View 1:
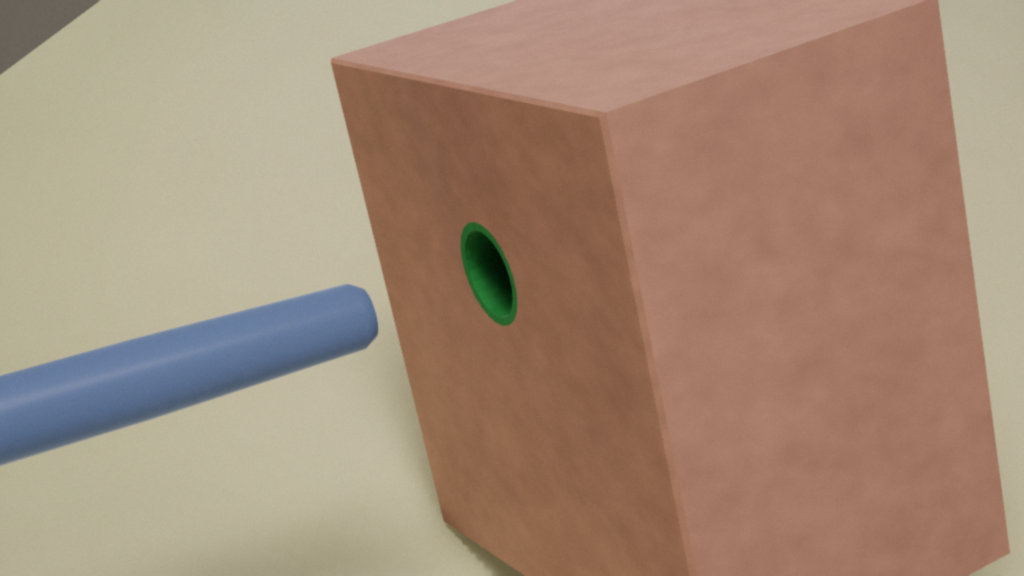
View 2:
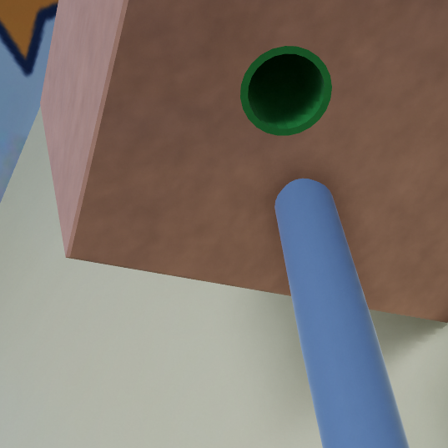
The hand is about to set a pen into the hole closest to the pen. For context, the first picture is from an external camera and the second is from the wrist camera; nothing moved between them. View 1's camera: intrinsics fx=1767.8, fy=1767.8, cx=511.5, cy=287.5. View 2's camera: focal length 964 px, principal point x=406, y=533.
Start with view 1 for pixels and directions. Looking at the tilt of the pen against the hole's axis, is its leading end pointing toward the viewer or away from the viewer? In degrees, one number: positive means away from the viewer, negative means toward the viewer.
-3
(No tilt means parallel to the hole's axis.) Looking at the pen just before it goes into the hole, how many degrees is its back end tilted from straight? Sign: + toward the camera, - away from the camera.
-3°
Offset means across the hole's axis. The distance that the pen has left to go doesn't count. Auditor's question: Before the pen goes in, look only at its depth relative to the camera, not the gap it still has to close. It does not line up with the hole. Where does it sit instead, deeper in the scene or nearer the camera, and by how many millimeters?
Deeper in the scene, 9.6 mm
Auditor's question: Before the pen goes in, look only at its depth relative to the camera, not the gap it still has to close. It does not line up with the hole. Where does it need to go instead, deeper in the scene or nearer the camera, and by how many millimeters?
Nearer the camera, 9.6 mm
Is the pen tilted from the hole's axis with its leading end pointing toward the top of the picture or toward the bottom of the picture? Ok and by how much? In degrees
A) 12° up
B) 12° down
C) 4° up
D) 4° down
D
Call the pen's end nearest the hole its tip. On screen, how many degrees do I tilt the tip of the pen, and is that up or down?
4°, up
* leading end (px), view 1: x=368, y=312
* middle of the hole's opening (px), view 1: x=488, y=274
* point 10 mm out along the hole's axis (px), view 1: x=428, y=297
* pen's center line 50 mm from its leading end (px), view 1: x=29, y=411
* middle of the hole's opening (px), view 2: x=286, y=92
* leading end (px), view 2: x=302, y=197
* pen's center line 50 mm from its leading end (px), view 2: x=359, y=422
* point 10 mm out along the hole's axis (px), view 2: x=300, y=124
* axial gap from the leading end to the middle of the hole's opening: 16.0 mm
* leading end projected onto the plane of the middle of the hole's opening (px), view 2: x=281, y=144
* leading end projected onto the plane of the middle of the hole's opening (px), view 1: x=462, y=277
